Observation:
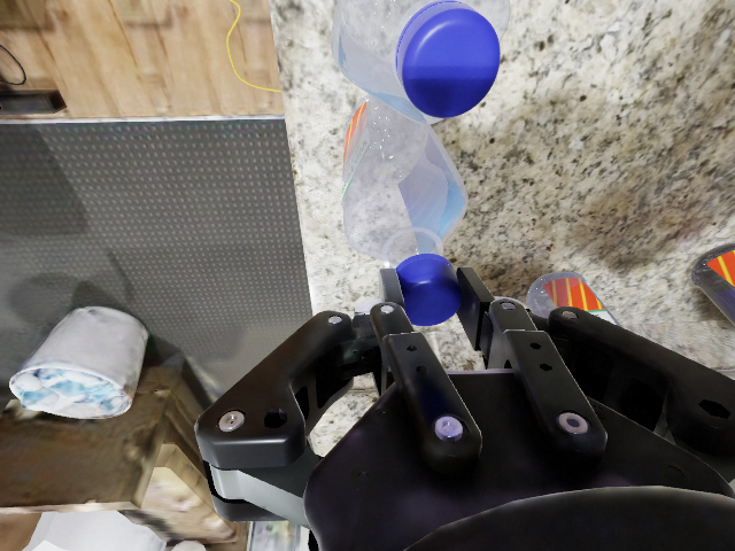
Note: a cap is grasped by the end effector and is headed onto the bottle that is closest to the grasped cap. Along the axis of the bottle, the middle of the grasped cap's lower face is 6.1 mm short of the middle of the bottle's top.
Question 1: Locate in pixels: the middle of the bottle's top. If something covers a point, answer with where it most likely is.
[416, 271]
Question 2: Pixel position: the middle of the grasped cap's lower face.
[423, 279]
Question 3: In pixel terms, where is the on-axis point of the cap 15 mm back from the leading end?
[428, 300]
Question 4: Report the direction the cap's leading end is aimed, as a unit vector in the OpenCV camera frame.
[-0.03, -0.63, 0.78]
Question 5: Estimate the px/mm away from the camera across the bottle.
1.5
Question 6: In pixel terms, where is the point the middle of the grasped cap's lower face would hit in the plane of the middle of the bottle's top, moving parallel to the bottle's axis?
[420, 270]
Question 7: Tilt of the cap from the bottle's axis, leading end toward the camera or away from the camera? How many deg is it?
Away, 5 degrees
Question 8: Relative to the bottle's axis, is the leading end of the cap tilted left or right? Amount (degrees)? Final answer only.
Right, 1 degree
